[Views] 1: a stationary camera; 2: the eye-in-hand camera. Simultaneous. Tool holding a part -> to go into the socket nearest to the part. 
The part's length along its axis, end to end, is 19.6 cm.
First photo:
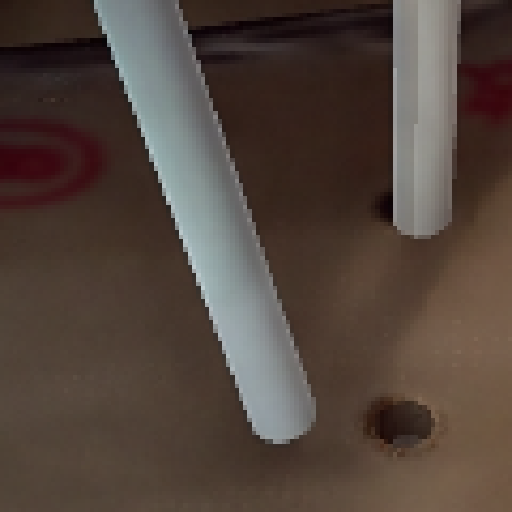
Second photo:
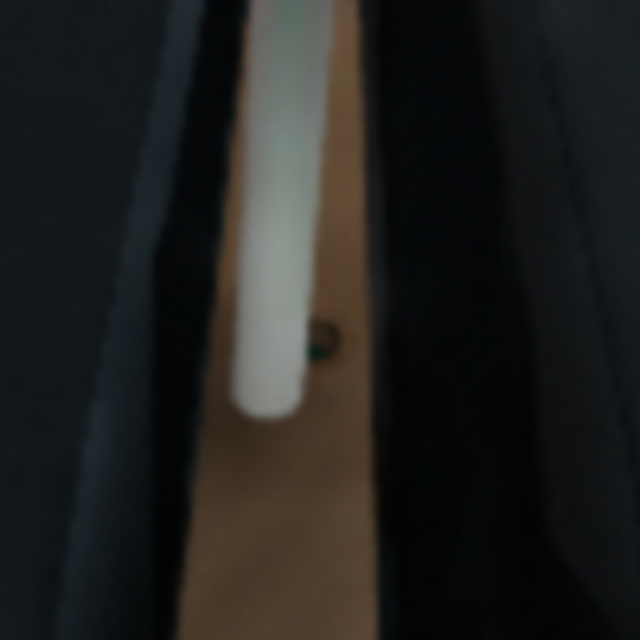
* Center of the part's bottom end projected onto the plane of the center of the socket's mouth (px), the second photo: (260, 418)
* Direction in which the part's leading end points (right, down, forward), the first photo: [0.19, 0.70, 0.69]
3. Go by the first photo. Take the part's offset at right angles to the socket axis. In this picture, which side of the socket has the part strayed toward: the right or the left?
It has strayed toward the left.
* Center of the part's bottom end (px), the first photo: (286, 424)
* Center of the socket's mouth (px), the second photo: (310, 337)
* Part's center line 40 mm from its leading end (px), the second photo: (287, 70)
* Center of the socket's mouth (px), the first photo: (404, 424)
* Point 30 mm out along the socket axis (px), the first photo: (373, 115)
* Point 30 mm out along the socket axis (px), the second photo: (383, 82)
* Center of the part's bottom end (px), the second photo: (266, 395)
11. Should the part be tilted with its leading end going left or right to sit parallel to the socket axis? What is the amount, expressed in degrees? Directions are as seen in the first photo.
Left, 7 degrees
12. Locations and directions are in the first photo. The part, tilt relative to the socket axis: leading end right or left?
Right
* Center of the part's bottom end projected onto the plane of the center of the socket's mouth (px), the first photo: (291, 451)
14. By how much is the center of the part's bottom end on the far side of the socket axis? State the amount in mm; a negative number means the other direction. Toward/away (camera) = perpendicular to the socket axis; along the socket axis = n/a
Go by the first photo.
-1.2
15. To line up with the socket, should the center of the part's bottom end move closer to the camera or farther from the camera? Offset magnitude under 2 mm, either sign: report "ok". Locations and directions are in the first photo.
ok
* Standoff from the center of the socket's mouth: 3.1 mm
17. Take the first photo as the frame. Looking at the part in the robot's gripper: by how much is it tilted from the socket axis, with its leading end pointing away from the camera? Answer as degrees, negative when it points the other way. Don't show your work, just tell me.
-3
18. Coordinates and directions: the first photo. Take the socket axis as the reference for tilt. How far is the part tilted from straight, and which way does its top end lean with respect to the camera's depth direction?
3 degrees, top end away from the camera
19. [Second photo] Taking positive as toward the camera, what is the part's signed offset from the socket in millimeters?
+8.4 mm
